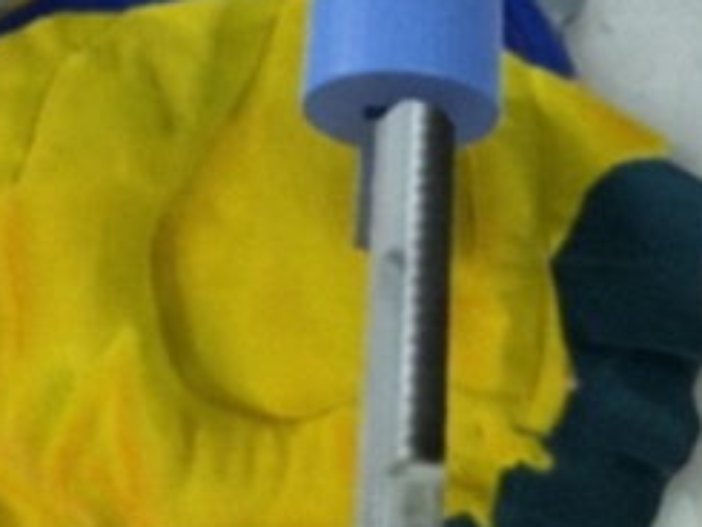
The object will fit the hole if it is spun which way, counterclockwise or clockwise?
counterclockwise

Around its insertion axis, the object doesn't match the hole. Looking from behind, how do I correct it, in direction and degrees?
Counter-clockwise by 15°

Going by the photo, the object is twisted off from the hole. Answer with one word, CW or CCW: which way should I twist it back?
CCW

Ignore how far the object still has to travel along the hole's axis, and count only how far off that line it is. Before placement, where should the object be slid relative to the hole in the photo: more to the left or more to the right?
It should be slid more to the left.

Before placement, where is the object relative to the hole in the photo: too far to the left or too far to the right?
It's too far to the right.

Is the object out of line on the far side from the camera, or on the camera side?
On the camera side, 8 mm.

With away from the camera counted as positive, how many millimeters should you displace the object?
8 mm

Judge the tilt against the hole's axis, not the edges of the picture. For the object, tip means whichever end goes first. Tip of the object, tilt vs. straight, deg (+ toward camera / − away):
3°

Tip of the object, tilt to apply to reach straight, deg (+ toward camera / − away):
-3°

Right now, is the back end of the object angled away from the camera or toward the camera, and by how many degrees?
Away from the camera, 3 degrees
